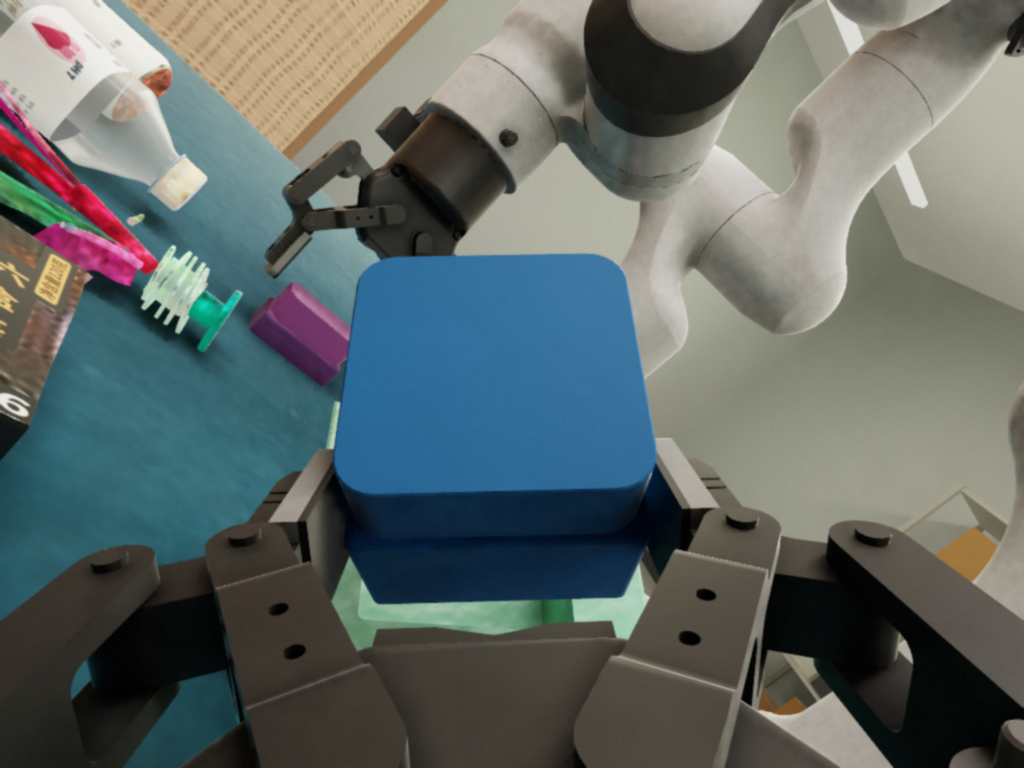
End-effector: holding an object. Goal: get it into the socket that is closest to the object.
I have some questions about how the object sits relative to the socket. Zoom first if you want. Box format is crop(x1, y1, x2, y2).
crop(140, 218, 690, 768)
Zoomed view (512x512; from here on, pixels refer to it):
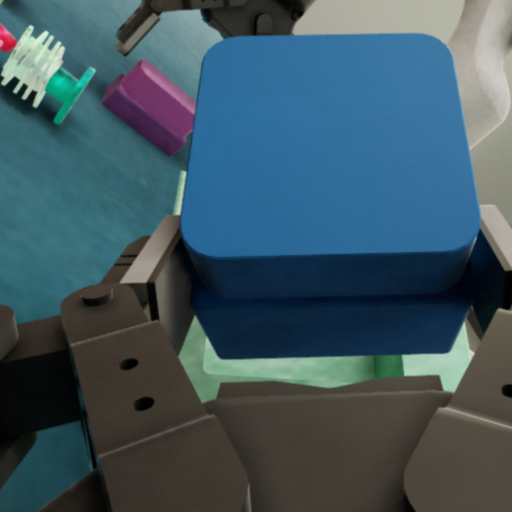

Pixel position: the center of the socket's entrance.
(307, 287)

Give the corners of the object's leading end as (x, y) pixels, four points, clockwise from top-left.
(233, 163), (428, 159), (453, 353), (216, 360)

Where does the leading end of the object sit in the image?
(333, 249)

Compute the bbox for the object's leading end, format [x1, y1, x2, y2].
[216, 159, 453, 360]

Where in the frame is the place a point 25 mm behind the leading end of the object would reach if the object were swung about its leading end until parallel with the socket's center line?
(354, 201)

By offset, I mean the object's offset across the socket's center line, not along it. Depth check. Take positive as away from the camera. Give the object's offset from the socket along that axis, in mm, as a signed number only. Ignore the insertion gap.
-8.1

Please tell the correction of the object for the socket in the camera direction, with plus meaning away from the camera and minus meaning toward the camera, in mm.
+8.1 mm

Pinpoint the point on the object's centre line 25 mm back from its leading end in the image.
(331, 208)

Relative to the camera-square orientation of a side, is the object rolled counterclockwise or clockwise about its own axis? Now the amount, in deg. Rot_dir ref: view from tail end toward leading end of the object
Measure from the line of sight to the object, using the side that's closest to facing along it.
1° clockwise

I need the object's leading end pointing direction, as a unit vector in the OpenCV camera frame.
[0.00, 0.57, 0.82]

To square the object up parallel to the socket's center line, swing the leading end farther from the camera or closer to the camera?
Closer

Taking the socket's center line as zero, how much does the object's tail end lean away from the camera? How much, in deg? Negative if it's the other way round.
-11

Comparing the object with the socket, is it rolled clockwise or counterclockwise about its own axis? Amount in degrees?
0°

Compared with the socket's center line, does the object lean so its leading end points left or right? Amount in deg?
11° right

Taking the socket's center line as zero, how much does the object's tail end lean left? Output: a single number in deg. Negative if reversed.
11
